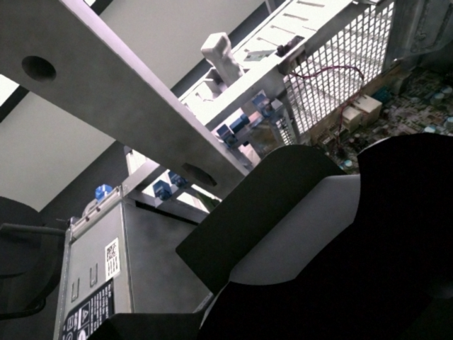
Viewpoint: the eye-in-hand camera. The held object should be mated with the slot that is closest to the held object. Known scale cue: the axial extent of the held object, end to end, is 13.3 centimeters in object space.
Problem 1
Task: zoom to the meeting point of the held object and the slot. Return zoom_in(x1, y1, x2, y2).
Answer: zoom_in(150, 130, 250, 230)
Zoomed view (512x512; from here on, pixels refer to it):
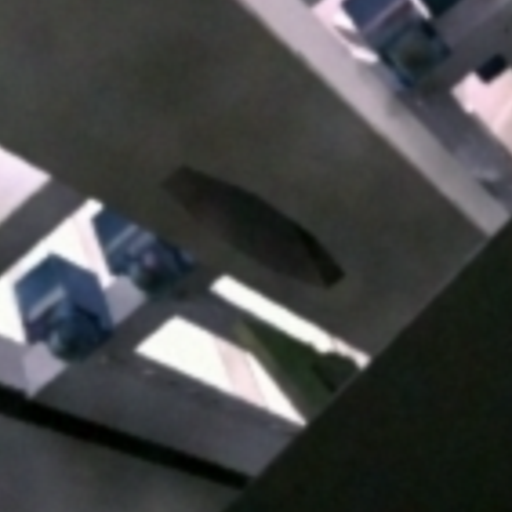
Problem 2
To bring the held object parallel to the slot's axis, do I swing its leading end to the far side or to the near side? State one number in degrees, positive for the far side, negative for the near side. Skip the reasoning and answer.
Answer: 8
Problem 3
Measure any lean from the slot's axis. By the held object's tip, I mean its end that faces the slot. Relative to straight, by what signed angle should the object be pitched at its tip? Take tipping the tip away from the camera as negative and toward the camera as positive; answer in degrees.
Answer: -8°
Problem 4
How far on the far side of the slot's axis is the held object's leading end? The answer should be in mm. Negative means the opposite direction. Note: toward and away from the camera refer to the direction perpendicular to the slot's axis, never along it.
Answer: 9.6
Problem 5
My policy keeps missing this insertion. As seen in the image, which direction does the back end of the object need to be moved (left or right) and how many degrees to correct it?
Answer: Left, 13 degrees
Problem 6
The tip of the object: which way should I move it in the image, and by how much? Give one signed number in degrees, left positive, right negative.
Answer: -13°
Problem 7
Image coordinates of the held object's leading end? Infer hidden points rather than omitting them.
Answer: (298,344)
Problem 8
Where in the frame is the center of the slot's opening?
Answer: (263,234)
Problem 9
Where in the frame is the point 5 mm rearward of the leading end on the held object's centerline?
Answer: (322,373)
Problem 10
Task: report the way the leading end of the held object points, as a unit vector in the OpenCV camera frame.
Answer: [-0.62, -0.63, 0.46]
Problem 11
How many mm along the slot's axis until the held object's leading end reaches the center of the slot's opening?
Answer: 10.0 mm
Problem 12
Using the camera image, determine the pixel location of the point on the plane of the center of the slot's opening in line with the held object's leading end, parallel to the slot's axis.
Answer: (270,284)
